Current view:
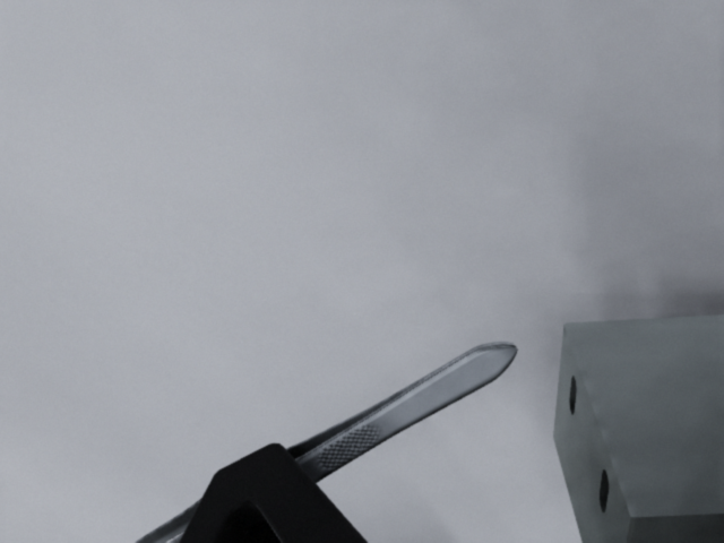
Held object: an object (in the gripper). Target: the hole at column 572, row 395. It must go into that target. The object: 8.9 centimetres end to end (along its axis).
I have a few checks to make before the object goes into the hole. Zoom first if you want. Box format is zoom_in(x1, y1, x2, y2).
zoom_in(370, 180, 660, 470)
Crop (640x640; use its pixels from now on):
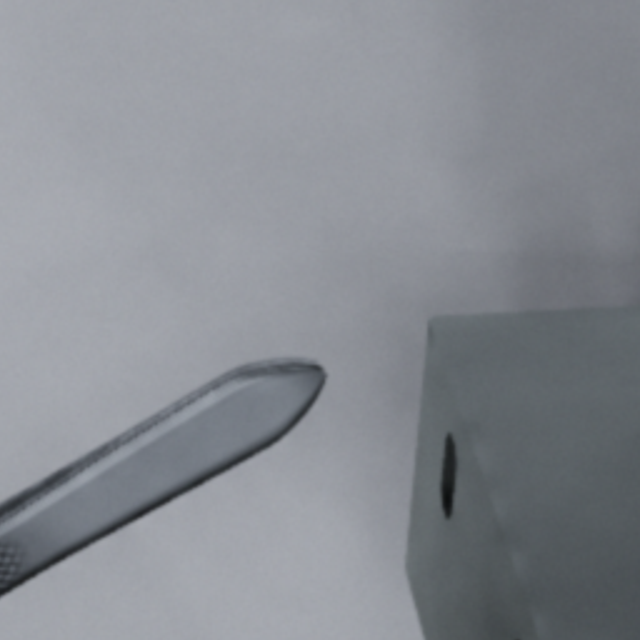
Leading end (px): (321, 367)
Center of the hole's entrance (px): (448, 476)
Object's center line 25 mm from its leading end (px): (66, 512)
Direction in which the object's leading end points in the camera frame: [0.86, -0.50, -0.05]
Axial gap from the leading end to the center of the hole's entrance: 9.9 mm
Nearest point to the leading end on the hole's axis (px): (330, 482)
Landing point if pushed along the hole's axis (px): (439, 362)
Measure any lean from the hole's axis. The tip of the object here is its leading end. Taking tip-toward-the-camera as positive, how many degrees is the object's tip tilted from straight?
6 degrees
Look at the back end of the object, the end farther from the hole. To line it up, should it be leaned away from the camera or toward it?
Toward it
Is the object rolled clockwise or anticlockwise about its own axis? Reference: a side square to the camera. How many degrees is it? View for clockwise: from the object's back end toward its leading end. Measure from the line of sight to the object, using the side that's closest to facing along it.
Clockwise, 31°
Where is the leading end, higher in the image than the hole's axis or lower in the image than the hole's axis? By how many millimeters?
Higher, 9.6 mm
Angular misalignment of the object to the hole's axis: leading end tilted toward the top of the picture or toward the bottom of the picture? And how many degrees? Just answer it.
Up, 26°
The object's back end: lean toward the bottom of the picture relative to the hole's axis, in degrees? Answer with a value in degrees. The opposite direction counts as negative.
26
